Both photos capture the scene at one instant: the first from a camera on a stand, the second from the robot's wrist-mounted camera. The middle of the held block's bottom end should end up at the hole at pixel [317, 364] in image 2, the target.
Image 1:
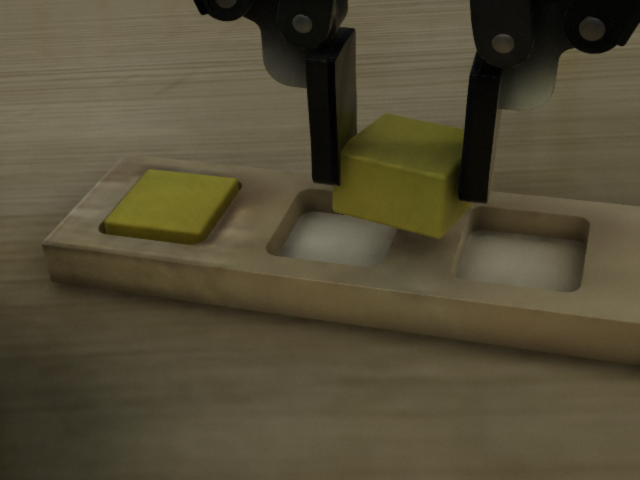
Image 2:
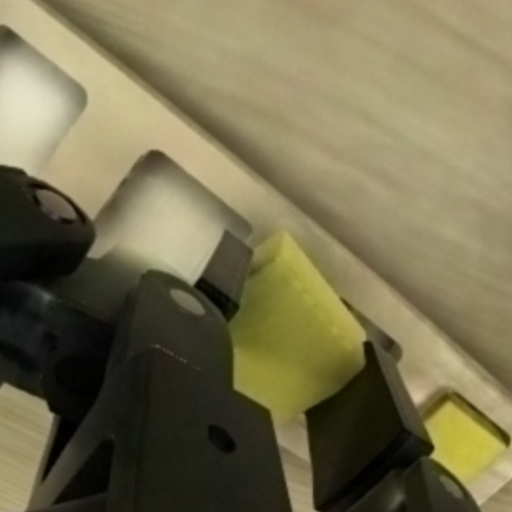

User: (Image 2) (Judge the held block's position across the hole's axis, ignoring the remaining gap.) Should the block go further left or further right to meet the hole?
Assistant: right

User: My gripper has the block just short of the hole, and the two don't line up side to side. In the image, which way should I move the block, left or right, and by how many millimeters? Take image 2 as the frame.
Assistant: Right, 9.7 mm

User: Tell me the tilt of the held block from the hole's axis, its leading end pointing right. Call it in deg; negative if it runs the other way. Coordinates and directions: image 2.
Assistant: 5.9

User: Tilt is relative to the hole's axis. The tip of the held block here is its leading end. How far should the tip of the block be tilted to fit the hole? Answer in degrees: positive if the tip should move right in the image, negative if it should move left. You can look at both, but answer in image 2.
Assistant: -5.9°

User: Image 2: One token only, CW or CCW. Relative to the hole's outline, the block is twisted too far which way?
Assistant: CW

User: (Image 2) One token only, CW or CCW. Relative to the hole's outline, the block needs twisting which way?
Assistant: CCW

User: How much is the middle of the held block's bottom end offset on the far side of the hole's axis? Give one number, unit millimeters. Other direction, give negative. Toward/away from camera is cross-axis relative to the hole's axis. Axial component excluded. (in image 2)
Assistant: -21.5

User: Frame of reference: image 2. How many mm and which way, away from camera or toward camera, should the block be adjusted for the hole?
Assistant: 21.5 mm away from the camera.

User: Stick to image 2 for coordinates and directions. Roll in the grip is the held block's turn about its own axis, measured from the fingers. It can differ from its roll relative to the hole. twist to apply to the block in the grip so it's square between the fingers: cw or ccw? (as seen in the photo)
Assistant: ccw

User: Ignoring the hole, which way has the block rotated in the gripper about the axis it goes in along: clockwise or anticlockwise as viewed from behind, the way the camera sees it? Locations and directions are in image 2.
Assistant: clockwise

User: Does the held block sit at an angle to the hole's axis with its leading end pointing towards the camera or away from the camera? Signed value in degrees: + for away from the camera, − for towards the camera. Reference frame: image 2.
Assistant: -2.5

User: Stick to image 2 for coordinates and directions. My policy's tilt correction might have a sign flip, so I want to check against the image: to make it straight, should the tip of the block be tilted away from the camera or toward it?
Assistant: The tip should be tilted away from the camera.
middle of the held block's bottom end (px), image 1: (409, 203)
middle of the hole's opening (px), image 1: (338, 225)
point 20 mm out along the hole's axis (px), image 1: (335, 163)
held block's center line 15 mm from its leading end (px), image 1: (412, 150)
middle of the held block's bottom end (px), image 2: (272, 317)
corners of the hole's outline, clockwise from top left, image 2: (316, 276), (408, 352), (318, 439), (225, 375)
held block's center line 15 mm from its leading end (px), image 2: (265, 351)
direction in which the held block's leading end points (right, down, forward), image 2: [0.05, -0.36, 0.93]
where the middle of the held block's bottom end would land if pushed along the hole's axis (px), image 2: (271, 293)
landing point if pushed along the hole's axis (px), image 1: (409, 249)
